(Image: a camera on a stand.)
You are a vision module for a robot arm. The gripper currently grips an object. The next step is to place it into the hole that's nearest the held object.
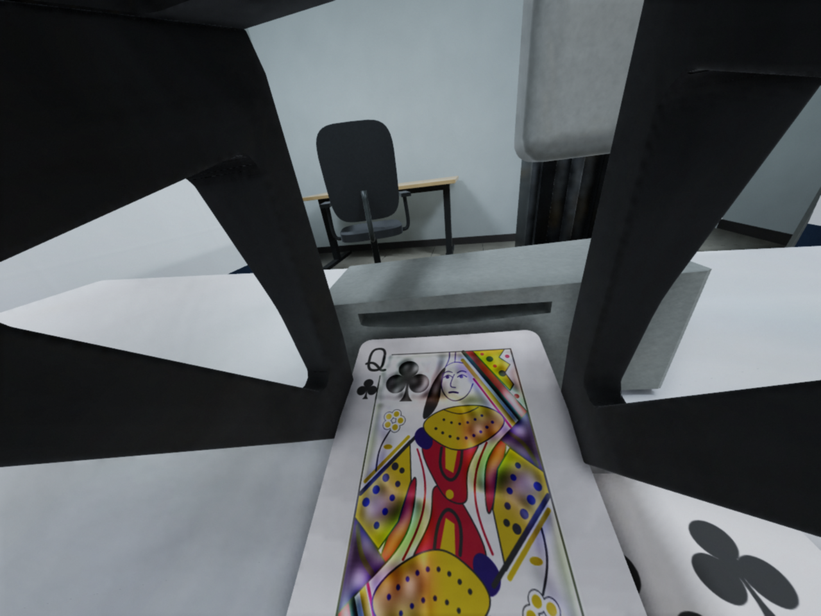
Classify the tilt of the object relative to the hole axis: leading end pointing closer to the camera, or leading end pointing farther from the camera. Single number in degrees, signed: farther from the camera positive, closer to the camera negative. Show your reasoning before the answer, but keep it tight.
If it were straight, the object would be seen about 35° from end-on
It's seen about 49° from end-on
Its back end leans 49 - 35 = 14° farther from the camera, so its leading end points closer to the camera
Answer: -14

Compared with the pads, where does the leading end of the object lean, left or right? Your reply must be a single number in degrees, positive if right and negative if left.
-4

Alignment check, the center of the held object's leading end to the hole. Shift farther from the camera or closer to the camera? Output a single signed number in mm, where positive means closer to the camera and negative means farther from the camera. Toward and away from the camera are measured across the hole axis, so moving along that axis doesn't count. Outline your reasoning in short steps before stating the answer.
Leading end at (444, 335), hole at (450, 316)
Gap along the axis ≈ 3.5 mm
Pushed straight in, it lands at (444, 329)
Its miss has a component of 12.6 px farther from the camera
Scale that way ≈ 2.62 px/mm
Offset = 12.6 / 2.62 = 4.8 mm
Answer: 4.8
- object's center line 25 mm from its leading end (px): (447, 412)
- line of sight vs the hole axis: 31 deg
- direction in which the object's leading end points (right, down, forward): [0.07, -0.68, 0.73]
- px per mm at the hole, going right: 3.2
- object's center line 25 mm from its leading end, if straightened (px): (447, 397)
